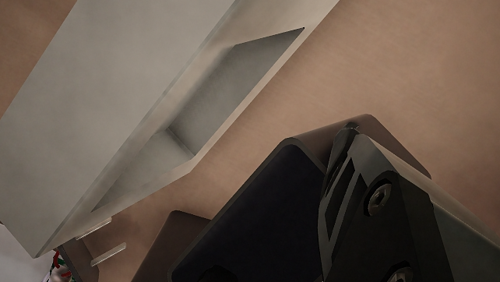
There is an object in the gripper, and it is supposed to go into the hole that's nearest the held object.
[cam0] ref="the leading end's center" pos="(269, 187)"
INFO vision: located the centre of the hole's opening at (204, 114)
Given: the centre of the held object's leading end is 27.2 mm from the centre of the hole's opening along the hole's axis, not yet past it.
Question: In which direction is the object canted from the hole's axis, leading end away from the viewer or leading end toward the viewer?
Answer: away
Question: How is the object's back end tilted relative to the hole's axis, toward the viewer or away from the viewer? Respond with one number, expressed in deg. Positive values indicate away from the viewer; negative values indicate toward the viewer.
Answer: -7
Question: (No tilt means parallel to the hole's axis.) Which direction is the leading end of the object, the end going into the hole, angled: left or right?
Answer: right
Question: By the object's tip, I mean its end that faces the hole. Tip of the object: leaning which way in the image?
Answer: Right
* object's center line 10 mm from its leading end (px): (294, 214)
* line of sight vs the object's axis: 79°
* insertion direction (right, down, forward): [-0.69, -0.71, 0.16]
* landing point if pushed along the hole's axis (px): (202, 116)
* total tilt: 7°
